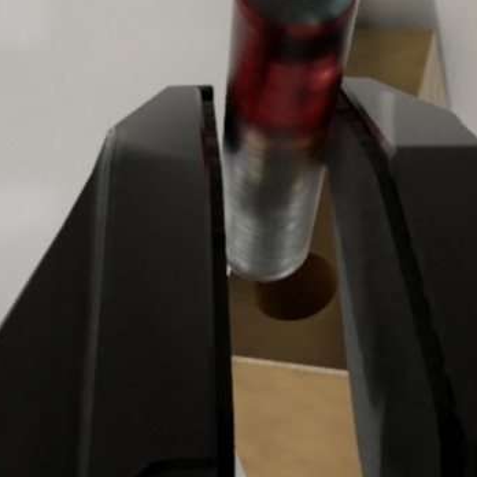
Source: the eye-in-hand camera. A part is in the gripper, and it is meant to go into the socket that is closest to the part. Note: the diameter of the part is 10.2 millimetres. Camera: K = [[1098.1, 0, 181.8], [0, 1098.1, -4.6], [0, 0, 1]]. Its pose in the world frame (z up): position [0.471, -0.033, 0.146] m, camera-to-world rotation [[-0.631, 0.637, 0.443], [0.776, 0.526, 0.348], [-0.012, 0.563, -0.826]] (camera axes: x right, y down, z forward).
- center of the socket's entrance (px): (294, 285)
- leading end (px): (261, 242)
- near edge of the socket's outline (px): (304, 318)
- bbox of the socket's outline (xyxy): [252, 251, 337, 321]
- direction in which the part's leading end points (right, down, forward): [-0.01, 0.66, 0.75]
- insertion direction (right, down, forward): [0.25, 0.80, 0.54]
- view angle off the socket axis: 41°
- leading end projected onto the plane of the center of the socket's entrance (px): (292, 343)
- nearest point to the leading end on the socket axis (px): (265, 185)
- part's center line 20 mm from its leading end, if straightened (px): (220, 107)
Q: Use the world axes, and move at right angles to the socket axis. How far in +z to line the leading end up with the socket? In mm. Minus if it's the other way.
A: -9
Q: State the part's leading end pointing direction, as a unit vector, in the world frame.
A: [0.76, 0.60, -0.25]
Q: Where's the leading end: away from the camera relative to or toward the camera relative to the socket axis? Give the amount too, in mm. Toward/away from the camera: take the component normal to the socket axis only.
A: 8 mm toward
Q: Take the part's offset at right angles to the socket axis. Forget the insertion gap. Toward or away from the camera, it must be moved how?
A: Away from the camera
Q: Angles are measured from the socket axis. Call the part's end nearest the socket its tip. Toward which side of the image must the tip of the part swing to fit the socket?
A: Right
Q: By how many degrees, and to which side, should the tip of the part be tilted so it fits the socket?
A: 12° to the right
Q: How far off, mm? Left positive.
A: 2 mm
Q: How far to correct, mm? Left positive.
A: -2 mm
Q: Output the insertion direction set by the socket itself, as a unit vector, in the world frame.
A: [0.60, 0.80, 0.00]
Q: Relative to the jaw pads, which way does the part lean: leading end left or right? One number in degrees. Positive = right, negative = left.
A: 0
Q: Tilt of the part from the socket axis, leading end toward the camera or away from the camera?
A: away
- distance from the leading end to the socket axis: 9 mm
